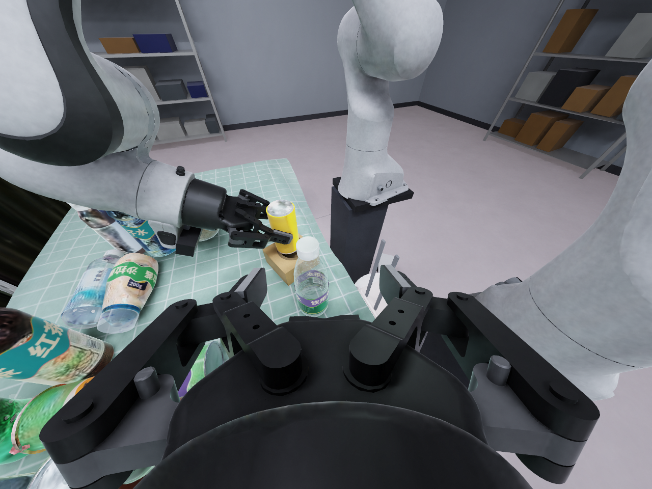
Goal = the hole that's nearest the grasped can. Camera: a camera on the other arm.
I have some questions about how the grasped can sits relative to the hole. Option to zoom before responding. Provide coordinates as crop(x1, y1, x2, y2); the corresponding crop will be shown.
crop(240, 180, 340, 280)
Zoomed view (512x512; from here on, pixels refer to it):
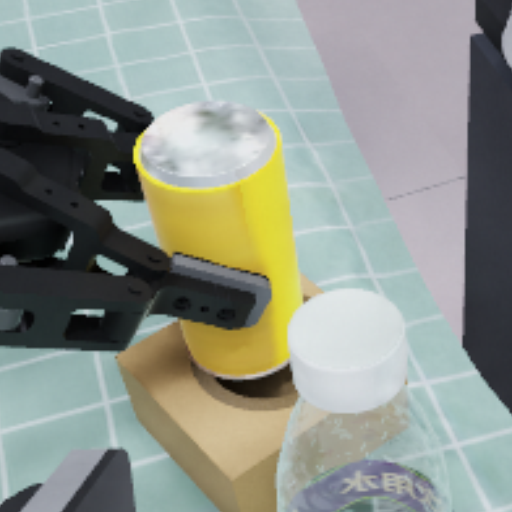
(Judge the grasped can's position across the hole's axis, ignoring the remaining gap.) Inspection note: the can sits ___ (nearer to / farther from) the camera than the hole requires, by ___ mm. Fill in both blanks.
Farther from, 7.3 mm
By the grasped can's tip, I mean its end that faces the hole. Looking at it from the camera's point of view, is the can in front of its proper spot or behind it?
behind
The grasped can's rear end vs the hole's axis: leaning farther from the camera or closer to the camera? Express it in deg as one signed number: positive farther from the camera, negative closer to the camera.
0
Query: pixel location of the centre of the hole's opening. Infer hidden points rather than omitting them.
(270, 348)
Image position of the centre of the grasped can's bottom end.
(247, 335)
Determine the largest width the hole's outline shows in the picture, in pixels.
131 px
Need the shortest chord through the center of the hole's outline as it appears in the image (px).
95 px
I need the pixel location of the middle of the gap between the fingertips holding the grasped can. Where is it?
(247, 251)
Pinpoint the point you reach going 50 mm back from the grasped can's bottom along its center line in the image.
(228, 246)
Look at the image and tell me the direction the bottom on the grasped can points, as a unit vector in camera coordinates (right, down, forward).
[0.00, 0.68, 0.73]
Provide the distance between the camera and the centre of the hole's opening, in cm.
42.8 cm
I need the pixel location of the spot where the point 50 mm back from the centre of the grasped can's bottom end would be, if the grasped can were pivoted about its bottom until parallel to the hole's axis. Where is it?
(228, 247)
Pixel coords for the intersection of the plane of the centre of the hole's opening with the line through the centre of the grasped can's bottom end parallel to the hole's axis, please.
(247, 339)
